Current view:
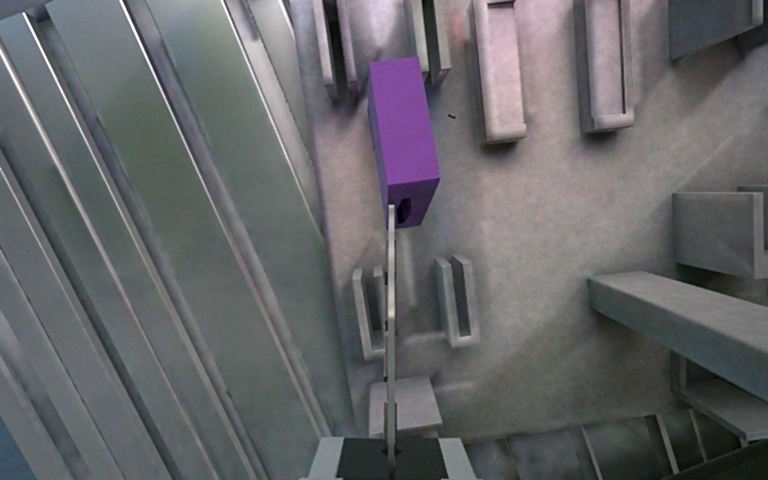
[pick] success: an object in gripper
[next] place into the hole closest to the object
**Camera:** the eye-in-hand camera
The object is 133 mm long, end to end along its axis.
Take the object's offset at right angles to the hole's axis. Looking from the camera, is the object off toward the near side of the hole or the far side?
Near side
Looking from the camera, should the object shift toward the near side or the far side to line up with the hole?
Far side
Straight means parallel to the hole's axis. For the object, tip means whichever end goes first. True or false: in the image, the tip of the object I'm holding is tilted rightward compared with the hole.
True
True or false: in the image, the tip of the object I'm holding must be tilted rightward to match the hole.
False
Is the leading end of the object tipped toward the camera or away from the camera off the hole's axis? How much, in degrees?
17 degrees away
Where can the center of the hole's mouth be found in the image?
(403, 212)
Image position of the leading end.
(390, 232)
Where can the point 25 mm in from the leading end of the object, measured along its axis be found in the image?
(390, 309)
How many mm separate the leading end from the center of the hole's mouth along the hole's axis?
7.0 mm
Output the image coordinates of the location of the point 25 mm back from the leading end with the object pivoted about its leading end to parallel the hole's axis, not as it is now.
(402, 312)
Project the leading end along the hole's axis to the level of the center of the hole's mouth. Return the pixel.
(387, 210)
